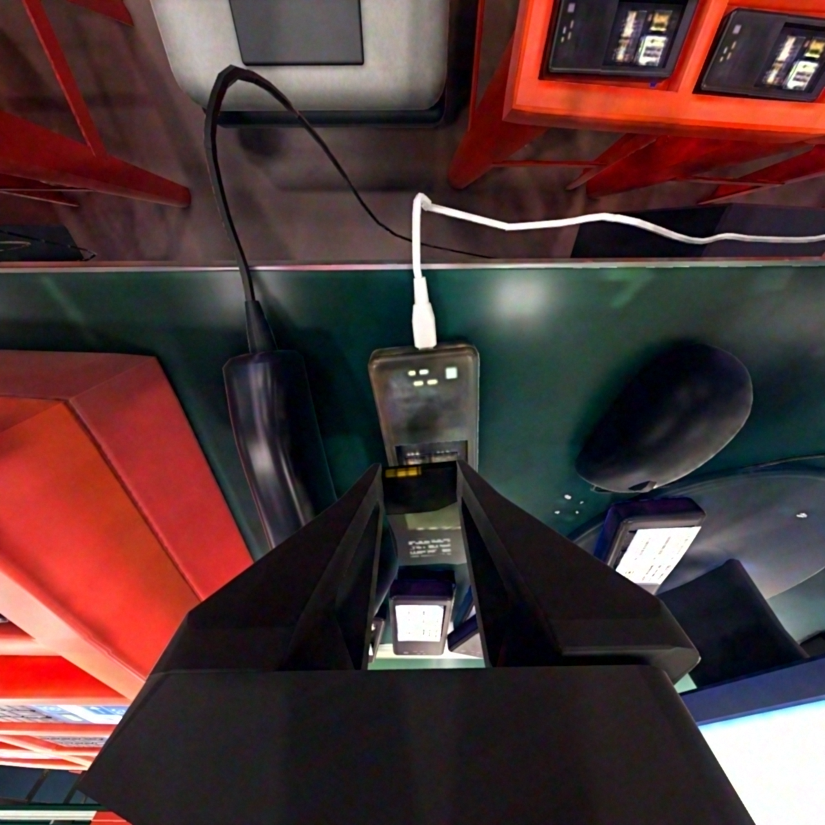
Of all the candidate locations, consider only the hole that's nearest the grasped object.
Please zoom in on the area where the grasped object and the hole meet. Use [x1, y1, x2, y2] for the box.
[260, 340, 510, 590]
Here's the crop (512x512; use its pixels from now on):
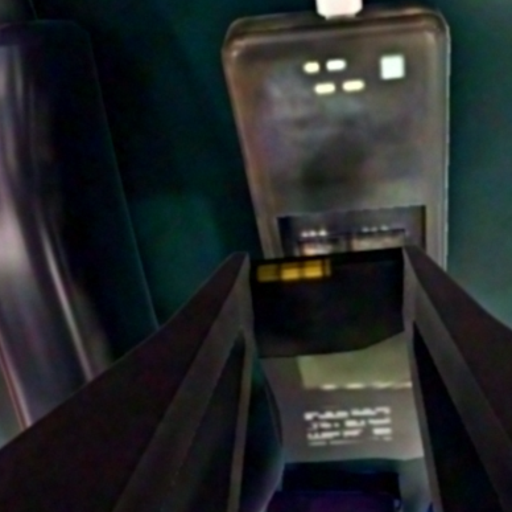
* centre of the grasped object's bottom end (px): [336, 345]
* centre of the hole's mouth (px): [358, 291]
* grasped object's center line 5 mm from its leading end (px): [337, 363]
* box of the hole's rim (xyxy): [275, 203, 428, 362]
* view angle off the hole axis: 47°
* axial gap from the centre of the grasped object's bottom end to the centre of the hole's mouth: 23.9 mm
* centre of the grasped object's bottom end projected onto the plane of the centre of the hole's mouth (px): [333, 268]

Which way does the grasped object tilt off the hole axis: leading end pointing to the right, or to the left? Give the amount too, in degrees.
0°

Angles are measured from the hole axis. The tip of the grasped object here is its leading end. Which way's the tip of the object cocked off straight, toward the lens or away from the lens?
Away

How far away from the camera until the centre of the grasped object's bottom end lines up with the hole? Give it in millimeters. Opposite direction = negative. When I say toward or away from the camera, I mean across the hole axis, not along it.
8.8

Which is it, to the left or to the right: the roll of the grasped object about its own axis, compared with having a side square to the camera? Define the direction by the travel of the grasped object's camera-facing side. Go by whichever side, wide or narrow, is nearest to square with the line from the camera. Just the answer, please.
left

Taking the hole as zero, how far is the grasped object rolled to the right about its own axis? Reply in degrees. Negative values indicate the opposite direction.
-1

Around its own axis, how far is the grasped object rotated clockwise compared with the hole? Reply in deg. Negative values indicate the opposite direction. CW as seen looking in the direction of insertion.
-1
